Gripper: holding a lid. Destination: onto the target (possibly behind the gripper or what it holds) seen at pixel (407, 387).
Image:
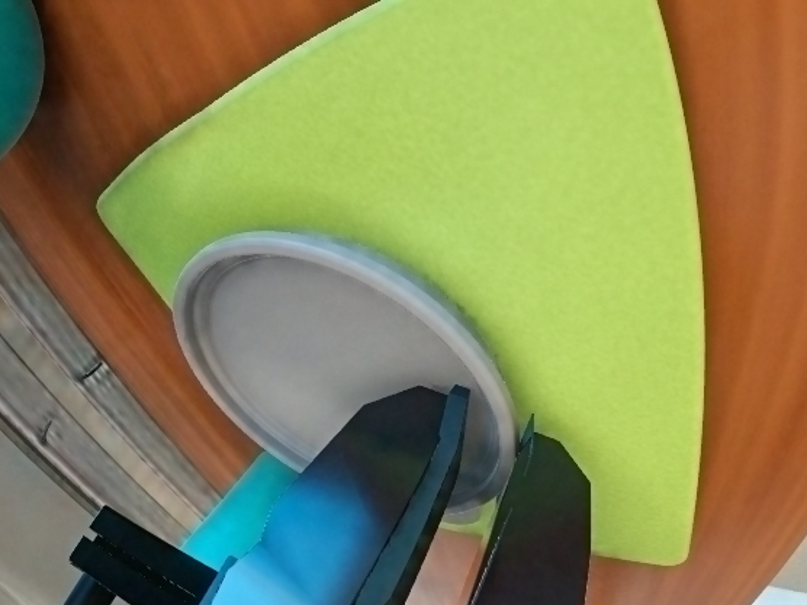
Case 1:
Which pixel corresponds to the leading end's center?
(344, 377)

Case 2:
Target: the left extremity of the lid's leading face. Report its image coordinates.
(205, 293)

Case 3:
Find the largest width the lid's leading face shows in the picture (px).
344 px

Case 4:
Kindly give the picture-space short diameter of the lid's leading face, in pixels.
199 px

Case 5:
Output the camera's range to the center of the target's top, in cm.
9.0 cm

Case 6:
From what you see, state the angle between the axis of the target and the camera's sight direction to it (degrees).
55°

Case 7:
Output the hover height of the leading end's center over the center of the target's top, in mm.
2 mm

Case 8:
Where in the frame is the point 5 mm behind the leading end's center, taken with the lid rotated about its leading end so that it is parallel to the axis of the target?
(331, 398)

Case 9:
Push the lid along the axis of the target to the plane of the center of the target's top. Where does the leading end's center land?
(350, 368)

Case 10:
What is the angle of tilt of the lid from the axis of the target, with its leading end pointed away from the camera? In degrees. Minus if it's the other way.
1

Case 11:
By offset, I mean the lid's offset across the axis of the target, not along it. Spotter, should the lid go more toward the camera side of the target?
Yes

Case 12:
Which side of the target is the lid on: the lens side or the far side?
the far side

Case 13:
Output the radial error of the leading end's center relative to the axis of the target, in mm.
11 mm
